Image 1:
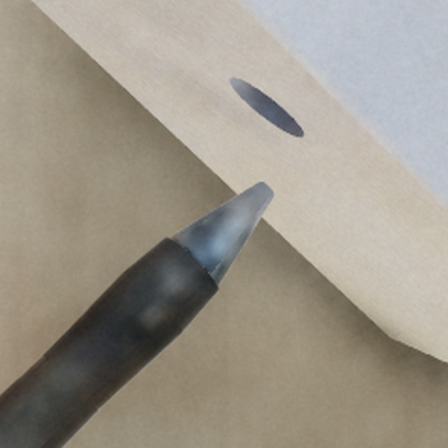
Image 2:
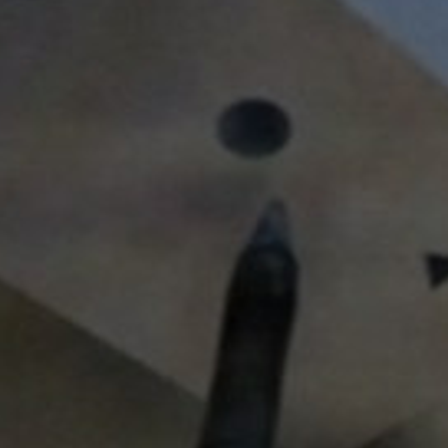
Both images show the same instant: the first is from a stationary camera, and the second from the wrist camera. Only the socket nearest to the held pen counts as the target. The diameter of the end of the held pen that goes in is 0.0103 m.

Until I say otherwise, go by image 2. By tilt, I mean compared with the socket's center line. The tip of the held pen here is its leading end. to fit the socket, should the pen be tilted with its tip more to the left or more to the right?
left
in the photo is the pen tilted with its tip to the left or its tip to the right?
right
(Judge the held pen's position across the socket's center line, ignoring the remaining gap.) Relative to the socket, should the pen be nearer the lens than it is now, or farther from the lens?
Nearer
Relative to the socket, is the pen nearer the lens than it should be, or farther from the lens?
Farther
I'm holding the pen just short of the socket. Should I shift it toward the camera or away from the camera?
I should shift it toward the camera.
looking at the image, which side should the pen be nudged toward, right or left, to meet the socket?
left
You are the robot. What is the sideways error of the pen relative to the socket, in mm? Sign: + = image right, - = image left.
+3.5 mm
